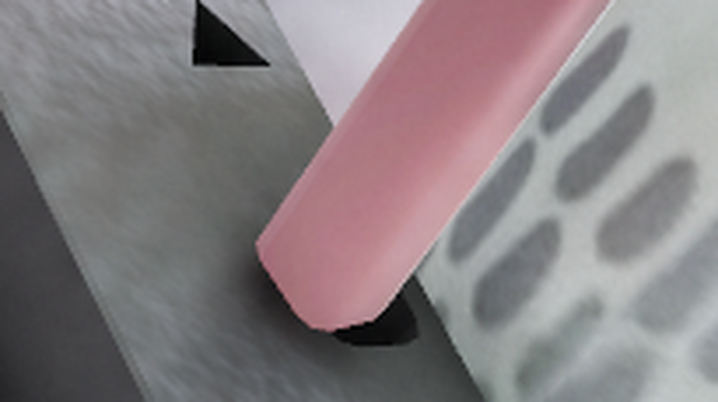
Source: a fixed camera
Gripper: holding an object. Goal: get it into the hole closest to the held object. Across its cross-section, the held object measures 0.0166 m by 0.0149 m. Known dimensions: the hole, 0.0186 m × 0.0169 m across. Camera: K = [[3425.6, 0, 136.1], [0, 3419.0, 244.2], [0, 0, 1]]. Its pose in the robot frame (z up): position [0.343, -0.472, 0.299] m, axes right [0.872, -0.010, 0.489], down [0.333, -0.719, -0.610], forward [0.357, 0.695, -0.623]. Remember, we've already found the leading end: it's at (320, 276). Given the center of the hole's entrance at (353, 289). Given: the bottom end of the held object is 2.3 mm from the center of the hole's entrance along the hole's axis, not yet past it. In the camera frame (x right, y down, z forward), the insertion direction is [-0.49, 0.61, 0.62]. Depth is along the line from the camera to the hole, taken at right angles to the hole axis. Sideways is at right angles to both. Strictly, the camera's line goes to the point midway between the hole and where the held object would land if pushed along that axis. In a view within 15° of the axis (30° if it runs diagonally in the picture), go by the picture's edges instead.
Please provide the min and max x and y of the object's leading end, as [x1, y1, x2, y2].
[256, 224, 383, 330]
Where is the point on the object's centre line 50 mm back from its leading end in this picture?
(498, 26)
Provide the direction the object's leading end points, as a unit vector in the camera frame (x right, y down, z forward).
[-0.40, 0.61, 0.68]
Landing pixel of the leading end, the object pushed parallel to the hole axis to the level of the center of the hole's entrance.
(310, 286)
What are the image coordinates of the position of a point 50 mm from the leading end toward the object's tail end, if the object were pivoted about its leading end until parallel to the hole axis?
(533, 29)
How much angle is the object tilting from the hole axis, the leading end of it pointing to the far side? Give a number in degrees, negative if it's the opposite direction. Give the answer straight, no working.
5
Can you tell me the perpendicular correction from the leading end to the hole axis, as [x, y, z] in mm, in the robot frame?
[6.7, 2.5, 0.0]
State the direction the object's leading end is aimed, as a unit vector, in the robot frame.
[0.10, 0.04, -0.99]
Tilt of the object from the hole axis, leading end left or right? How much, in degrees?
Right, 4°
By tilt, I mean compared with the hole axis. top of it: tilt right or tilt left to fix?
right
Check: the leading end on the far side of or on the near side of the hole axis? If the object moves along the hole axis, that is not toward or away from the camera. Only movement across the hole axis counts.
Near side
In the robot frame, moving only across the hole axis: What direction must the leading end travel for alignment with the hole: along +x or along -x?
+x
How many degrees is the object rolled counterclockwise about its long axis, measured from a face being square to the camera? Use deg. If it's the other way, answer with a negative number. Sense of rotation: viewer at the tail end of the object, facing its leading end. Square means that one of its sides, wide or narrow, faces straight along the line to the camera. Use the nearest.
-30
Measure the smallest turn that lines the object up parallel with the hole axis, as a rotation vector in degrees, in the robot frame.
[-2, 6, 0]
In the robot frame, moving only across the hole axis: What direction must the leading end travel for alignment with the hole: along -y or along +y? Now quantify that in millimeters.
+y, 2.5 mm
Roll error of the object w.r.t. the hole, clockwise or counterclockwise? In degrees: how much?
Counterclockwise, 6°
